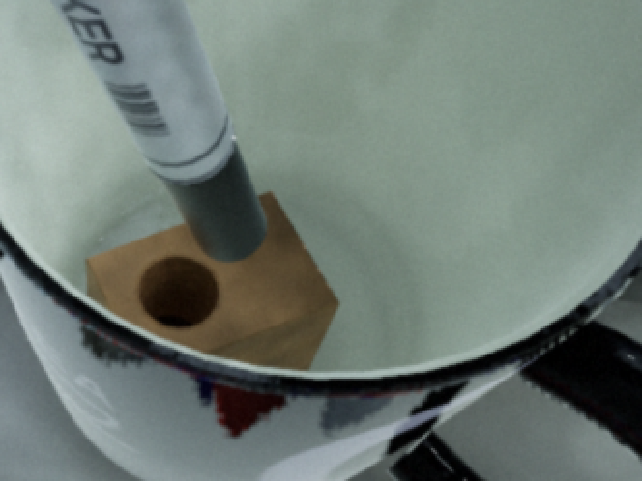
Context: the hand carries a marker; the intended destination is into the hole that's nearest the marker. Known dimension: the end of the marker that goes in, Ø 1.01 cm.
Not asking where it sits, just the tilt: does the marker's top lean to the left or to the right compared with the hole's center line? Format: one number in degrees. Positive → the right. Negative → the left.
-15
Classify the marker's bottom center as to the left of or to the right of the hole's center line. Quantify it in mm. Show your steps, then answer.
Bottom at (231, 230), hole at (178, 291)
Gap along the axis ≈ 28.9 mm
Pushed straight in, it lands at (212, 316)
Its miss has a component of 37.6 px to the right
Scale that way ≈ 6.03 px/mm
Offset = 37.6 / 6.03 = 6.2 mm
Answer: right, 6.2 mm
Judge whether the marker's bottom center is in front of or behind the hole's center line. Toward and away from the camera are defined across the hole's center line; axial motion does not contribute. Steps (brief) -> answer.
Bottom at (231, 230), hole at (178, 291)
Gap along the axis ≈ 28.9 mm
Pushed straight in, it lands at (212, 316)
Its miss has a component of 18.7 px toward the viewer
Scale that way ≈ 5.3 px/mm
Offset = 18.7 / 5.3 = 3.5 mm
Answer: in front
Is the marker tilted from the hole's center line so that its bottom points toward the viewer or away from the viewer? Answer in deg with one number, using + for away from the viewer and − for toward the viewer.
10
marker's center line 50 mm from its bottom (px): (138, 39)
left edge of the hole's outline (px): (138, 284)
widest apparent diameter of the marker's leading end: 73 px
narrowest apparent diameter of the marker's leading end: 65 px
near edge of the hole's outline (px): (171, 327)
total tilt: 18 degrees
